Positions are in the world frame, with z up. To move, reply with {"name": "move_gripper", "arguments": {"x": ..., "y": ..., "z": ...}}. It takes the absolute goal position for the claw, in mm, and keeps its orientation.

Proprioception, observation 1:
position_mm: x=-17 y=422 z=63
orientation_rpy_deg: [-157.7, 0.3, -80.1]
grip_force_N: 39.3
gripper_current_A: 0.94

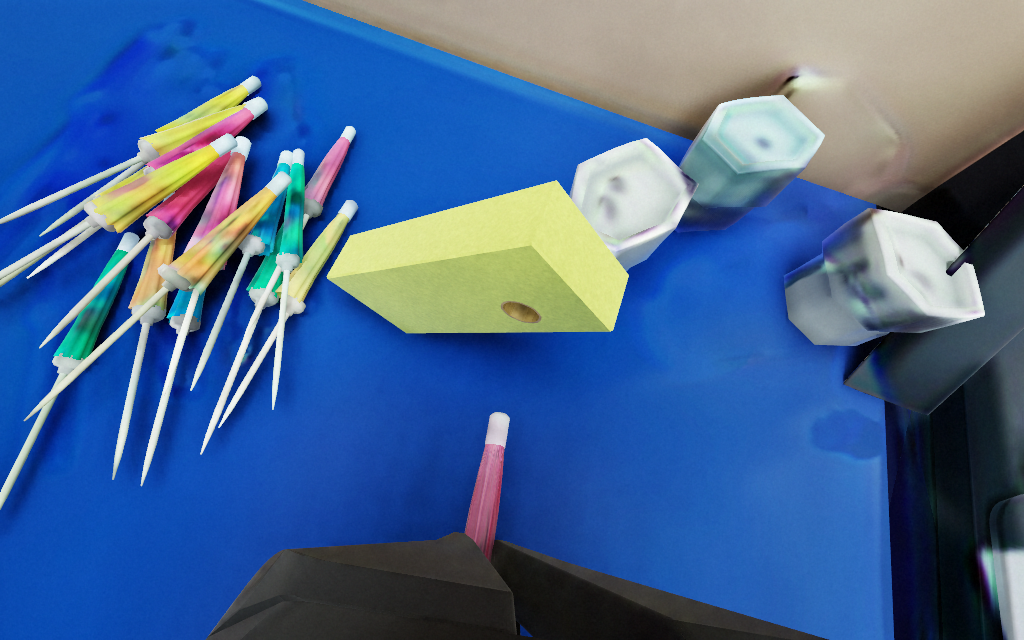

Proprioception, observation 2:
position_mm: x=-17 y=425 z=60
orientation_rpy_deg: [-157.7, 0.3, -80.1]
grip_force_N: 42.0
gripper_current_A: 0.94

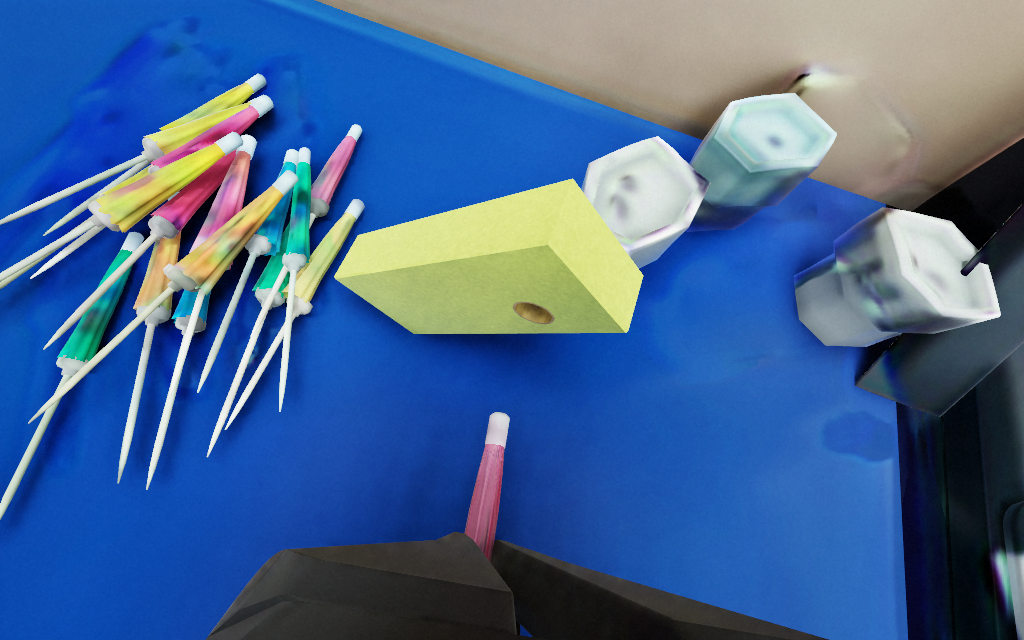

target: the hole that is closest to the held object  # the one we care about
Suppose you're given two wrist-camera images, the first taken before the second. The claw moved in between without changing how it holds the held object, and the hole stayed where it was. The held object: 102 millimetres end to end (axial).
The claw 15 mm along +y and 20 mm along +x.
{"name": "move_gripper", "arguments": {"x": 3, "y": 440, "z": 60}}

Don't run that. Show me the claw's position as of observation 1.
x=-17 y=422 z=63
